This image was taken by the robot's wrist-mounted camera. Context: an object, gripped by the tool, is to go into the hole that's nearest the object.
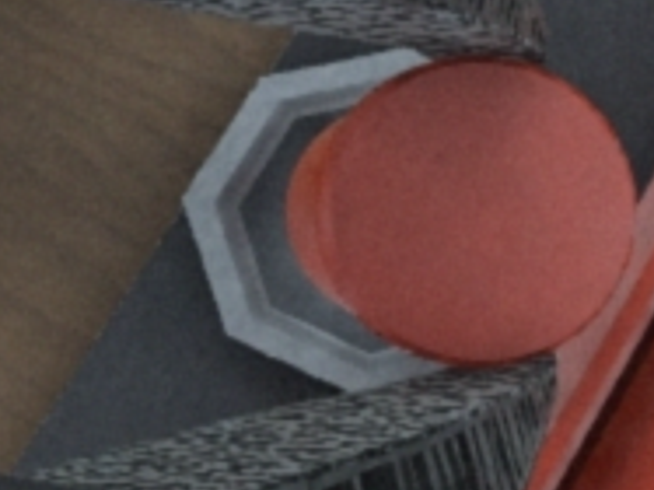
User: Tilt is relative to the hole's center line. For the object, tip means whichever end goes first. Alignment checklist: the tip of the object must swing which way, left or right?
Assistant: right
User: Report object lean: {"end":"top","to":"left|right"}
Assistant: {"end":"top","to":"right"}
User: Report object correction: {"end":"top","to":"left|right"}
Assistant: {"end":"top","to":"left"}
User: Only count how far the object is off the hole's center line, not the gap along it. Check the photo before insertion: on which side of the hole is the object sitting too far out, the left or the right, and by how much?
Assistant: The right, 3 mm
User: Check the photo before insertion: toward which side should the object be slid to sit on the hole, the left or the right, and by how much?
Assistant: The left, 3 mm
